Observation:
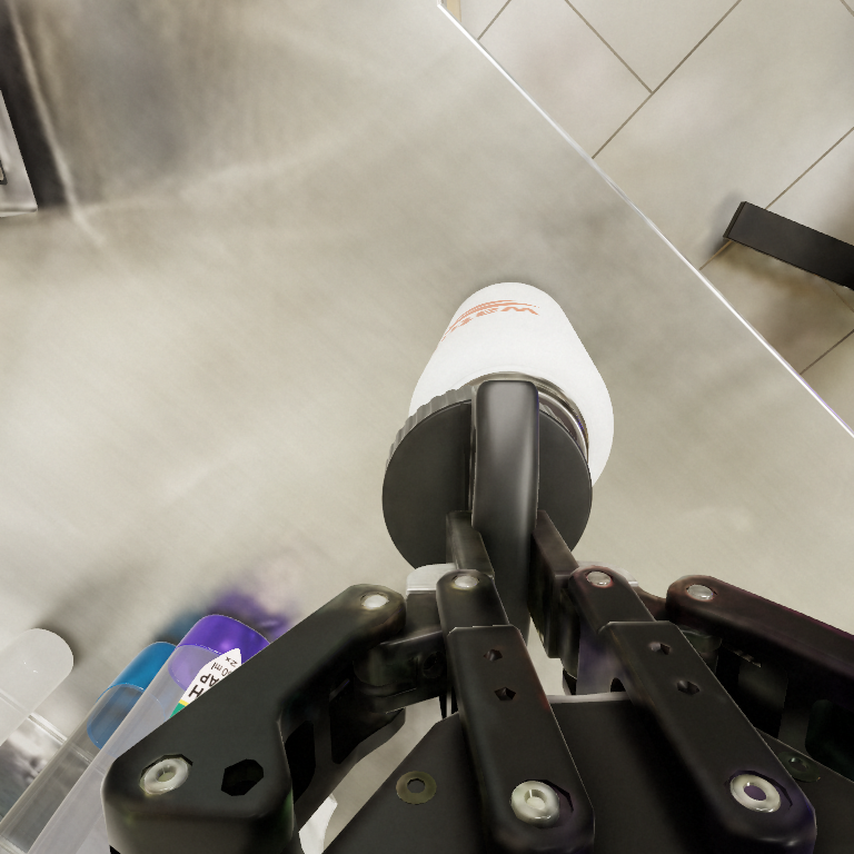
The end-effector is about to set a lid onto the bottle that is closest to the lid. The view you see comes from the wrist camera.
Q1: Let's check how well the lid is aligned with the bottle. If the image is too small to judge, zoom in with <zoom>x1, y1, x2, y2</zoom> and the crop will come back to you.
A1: <zoom>320, 370, 630, 680</zoom>
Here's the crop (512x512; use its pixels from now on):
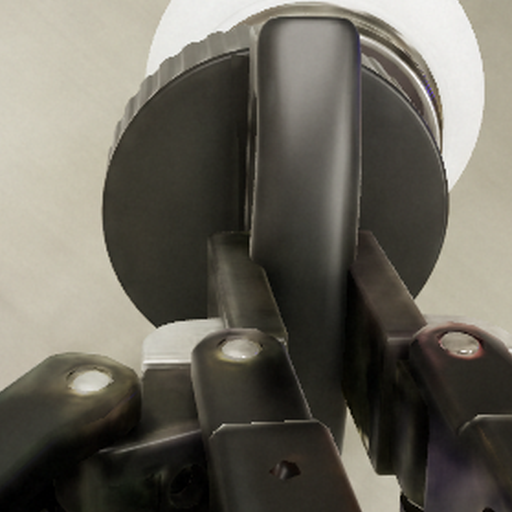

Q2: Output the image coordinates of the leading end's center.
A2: (266, 179)

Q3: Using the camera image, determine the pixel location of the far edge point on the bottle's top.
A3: (304, 263)

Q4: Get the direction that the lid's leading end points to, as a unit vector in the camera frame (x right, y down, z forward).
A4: [-0.01, -0.27, 0.96]

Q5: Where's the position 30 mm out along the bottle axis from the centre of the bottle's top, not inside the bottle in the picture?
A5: (311, 203)

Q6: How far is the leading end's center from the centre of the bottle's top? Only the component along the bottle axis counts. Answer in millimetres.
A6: 22 mm

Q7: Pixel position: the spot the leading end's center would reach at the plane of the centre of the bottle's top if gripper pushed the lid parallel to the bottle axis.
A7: (270, 142)

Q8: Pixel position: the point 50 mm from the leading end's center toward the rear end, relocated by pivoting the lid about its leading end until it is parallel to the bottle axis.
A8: (254, 297)

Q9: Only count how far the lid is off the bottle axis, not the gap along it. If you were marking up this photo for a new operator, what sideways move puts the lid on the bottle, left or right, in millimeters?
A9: Right, 10 mm

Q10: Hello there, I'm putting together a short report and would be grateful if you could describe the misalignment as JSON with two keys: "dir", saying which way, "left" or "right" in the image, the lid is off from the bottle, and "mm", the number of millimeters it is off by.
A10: {"dir": "left", "mm": 10}

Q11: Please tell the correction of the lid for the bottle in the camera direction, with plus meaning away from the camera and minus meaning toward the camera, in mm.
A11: +1 mm

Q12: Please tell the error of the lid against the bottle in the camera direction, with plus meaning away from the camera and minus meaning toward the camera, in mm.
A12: -1 mm

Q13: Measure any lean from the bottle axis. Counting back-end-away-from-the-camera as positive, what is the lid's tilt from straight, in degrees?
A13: -3.2 degrees

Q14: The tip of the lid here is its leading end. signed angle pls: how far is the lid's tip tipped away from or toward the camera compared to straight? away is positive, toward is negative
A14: +3.2°
